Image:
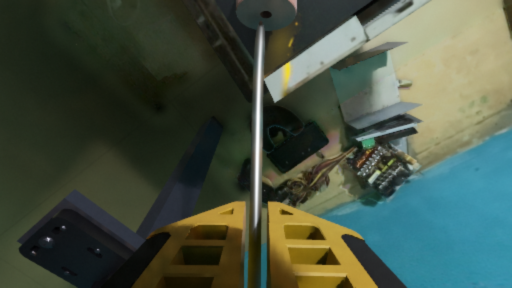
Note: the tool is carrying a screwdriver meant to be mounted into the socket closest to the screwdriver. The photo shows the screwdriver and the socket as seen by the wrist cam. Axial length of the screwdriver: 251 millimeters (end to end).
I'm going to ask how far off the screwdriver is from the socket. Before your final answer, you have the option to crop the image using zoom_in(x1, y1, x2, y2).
zoom_in(220, 0, 320, 100)
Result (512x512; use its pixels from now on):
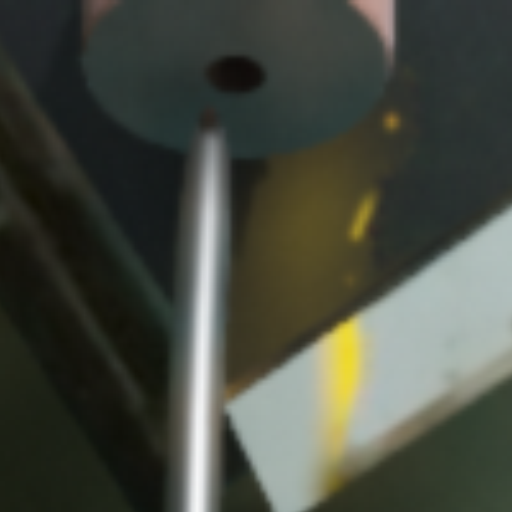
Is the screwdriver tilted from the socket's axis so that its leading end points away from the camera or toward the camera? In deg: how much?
away, 12 deg
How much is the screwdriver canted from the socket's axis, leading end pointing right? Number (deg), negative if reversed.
-1
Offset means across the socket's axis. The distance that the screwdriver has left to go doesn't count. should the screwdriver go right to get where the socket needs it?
yes
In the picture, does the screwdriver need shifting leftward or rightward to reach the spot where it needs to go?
It needs shifting rightward.
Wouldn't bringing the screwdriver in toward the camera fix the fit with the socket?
Yes
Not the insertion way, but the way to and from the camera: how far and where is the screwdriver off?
2 mm too far from the camera
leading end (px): (209, 111)
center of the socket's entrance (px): (235, 75)
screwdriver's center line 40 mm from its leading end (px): (200, 477)
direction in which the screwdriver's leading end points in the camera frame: [0.03, -0.96, 0.28]
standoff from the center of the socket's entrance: 3 mm
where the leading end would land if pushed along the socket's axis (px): (210, 84)
